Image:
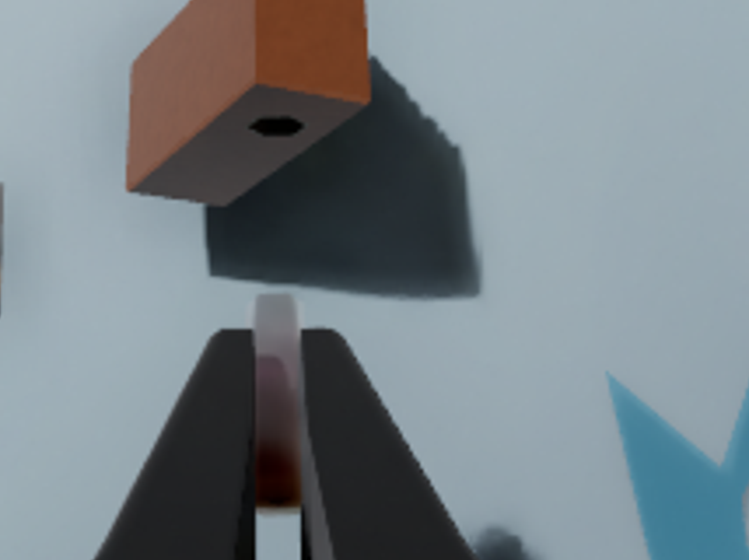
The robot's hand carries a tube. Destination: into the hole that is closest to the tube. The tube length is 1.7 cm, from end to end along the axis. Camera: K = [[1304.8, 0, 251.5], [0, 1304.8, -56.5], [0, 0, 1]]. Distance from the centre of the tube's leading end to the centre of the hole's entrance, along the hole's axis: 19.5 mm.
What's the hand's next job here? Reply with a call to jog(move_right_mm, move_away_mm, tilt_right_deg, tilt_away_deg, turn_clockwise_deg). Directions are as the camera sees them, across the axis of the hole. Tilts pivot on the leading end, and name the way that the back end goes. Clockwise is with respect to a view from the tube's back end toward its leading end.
jog(0.3, 7.9, 0, 12, 0)
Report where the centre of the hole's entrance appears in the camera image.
(276, 126)
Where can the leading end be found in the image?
(275, 304)
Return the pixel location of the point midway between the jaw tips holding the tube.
(276, 387)
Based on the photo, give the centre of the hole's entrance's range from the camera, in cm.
13.1 cm
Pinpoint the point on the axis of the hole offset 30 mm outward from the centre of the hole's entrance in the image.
(280, 447)
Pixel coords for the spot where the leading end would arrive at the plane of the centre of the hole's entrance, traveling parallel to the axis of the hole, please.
(273, 95)
